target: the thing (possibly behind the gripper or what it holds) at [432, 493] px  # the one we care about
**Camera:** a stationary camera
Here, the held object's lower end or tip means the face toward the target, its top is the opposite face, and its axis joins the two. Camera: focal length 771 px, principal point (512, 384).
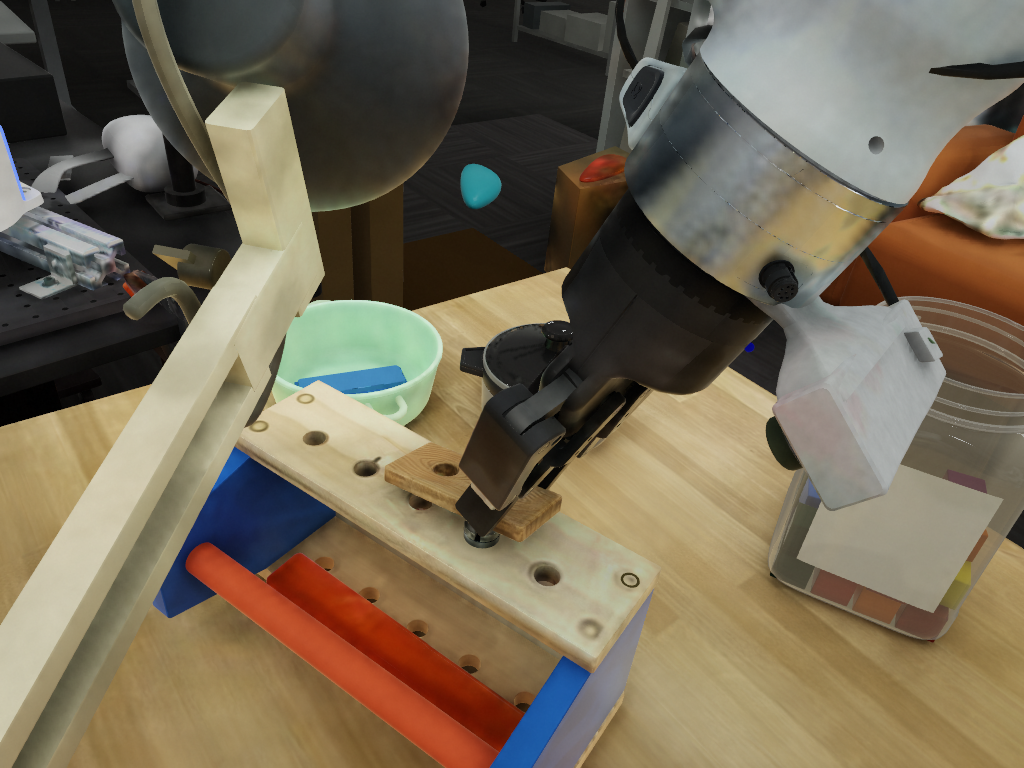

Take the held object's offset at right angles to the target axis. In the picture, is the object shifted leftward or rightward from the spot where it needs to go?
It's shifted rightward.
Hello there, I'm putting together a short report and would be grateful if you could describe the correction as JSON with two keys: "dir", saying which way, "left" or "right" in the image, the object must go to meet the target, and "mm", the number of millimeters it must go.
{"dir": "left", "mm": 21.0}
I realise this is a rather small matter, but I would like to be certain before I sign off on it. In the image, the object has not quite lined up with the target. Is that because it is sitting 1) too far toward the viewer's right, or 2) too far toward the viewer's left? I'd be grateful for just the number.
1
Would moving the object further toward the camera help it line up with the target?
No
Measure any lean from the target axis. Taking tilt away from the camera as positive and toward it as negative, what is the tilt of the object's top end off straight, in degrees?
+12°
